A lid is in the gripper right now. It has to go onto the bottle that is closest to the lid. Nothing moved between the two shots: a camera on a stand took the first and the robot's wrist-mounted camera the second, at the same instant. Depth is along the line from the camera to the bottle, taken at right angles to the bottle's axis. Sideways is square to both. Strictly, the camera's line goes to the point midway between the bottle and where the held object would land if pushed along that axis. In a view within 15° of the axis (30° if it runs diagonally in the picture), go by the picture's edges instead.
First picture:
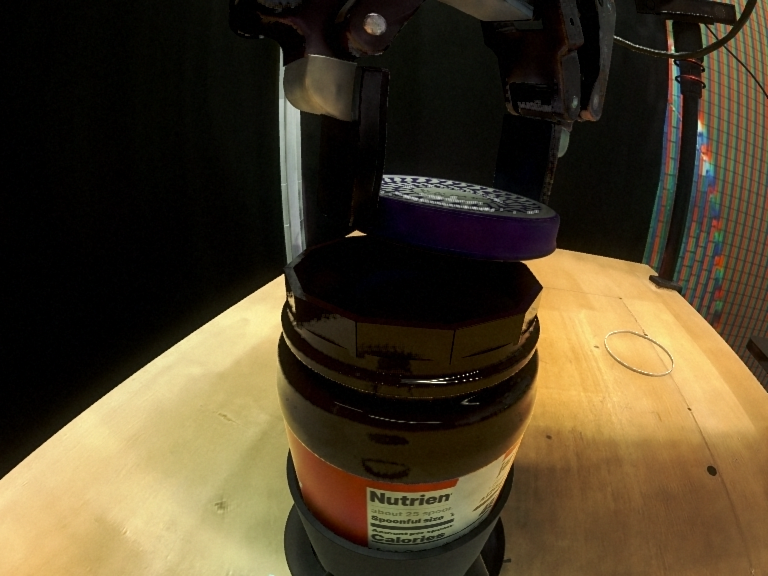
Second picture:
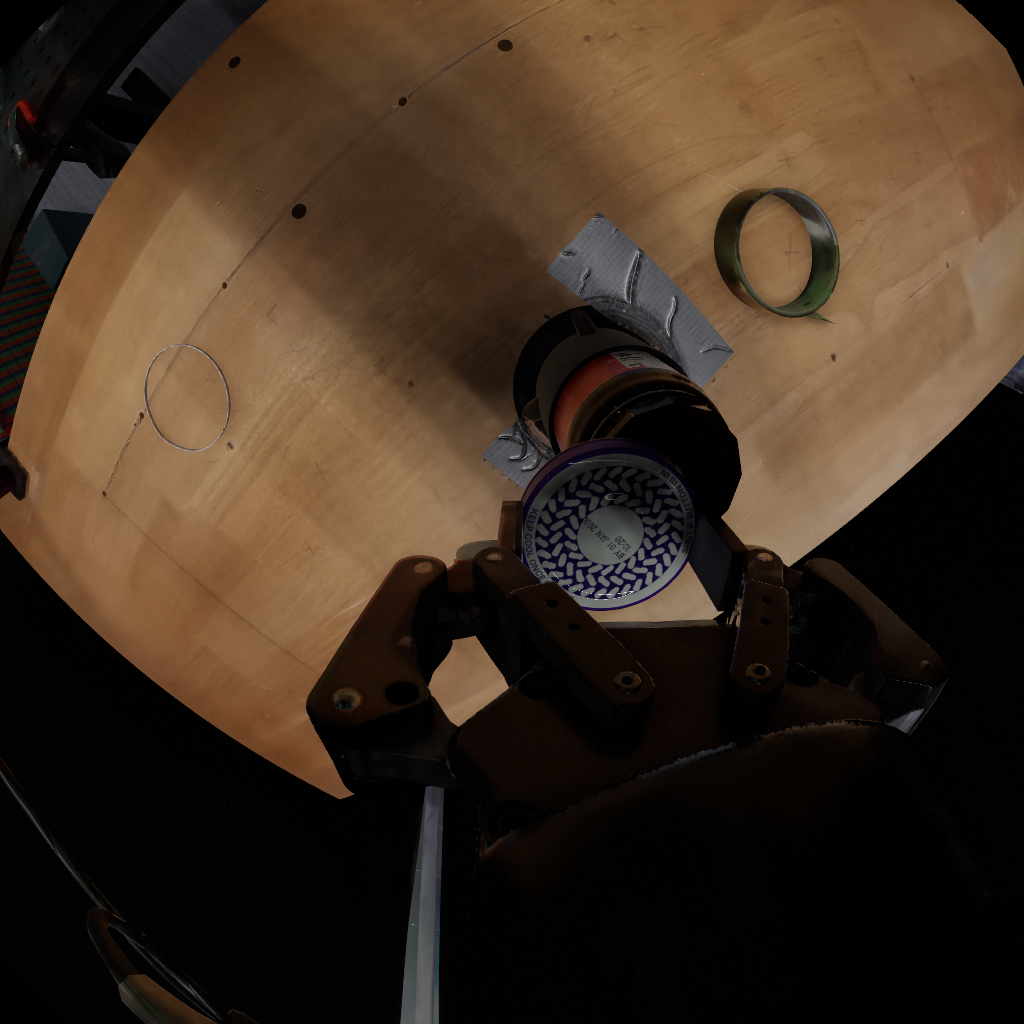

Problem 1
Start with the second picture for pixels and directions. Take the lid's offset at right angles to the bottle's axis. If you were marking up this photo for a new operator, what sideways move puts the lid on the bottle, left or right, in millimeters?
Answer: Right, 28.9 mm
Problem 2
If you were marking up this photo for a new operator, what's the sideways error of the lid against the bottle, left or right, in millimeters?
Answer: Left, 28.9 mm
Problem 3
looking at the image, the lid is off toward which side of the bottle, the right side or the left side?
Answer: the left side
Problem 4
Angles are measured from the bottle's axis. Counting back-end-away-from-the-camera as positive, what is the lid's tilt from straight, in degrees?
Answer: -4 degrees
